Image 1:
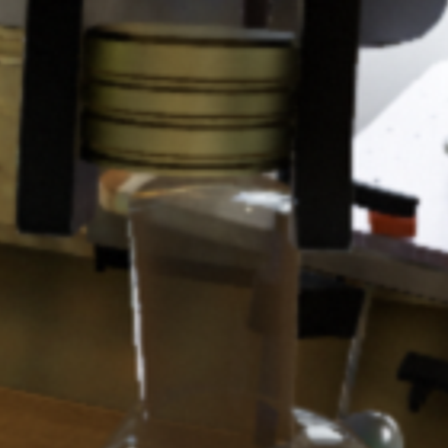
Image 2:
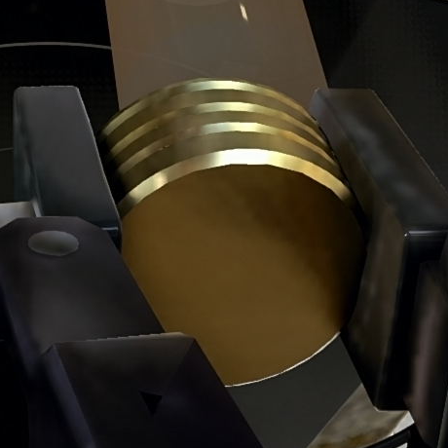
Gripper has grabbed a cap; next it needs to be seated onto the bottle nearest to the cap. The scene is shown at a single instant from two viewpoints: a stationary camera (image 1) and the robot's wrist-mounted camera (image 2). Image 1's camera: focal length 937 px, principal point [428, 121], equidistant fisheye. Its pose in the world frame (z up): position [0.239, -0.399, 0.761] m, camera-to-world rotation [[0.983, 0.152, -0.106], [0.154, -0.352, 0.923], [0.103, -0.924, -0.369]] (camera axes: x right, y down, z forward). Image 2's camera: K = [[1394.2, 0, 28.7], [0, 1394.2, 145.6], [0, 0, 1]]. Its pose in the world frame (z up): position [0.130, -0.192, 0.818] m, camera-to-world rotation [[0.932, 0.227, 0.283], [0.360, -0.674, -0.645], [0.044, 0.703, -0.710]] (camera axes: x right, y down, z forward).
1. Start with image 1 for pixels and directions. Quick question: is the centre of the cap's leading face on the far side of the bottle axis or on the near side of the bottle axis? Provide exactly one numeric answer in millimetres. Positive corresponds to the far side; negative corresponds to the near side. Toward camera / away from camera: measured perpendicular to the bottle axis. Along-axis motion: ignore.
-3.1

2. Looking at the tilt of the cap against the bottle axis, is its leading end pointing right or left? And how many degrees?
1.5 deg left

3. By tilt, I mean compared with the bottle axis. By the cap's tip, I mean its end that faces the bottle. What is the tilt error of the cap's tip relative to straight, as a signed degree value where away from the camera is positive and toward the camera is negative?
-13.9°

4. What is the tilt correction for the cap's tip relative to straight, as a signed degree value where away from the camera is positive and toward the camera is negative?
+13.9°

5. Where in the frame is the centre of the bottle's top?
[214, 204]

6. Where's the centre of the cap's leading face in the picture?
[188, 154]

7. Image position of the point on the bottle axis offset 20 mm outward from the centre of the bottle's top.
[216, 70]

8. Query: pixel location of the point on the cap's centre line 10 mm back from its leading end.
[191, 80]

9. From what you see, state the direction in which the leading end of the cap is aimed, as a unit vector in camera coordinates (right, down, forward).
[-0.07, 0.99, 0.14]

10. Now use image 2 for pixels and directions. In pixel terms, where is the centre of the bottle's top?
[226, 120]

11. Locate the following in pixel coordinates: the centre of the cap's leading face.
[203, 195]

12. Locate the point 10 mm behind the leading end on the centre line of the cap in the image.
[219, 244]

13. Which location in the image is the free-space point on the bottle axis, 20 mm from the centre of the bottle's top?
[252, 247]

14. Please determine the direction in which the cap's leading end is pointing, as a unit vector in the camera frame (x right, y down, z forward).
[-0.07, -0.51, 0.86]

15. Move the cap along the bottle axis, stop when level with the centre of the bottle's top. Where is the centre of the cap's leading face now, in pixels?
[193, 139]

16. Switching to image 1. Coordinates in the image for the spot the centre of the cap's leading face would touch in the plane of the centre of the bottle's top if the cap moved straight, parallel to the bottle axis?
[188, 214]
